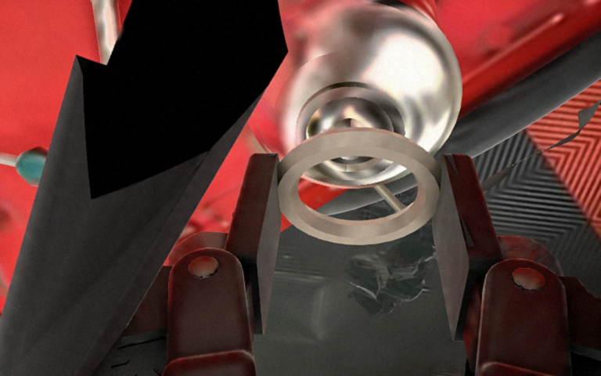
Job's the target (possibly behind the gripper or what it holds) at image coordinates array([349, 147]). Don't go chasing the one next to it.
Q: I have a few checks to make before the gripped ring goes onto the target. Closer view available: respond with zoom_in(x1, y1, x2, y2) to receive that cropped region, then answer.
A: zoom_in(260, 70, 480, 290)
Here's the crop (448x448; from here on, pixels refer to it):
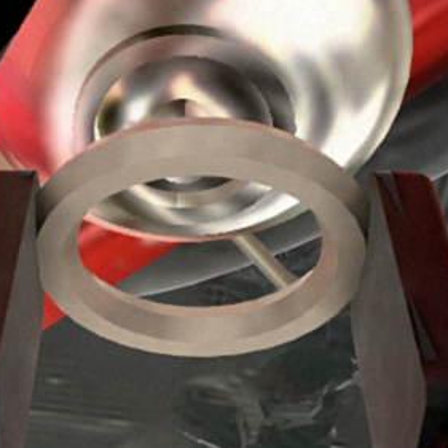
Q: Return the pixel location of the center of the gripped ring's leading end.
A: (198, 229)
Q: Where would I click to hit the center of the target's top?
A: (182, 158)
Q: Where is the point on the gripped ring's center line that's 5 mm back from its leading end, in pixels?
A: (198, 263)
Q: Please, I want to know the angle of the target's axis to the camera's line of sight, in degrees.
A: 32.7
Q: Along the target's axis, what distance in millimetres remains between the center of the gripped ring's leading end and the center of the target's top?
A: 16.4 mm
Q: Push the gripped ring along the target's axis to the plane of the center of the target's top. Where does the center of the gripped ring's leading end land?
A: (198, 155)
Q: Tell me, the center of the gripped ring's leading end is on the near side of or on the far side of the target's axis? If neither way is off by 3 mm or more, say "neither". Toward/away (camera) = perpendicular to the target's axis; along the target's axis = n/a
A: neither
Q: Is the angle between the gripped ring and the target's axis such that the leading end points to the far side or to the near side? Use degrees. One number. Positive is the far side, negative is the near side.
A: -14.5
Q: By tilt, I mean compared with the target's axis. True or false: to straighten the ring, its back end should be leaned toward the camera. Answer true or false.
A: true
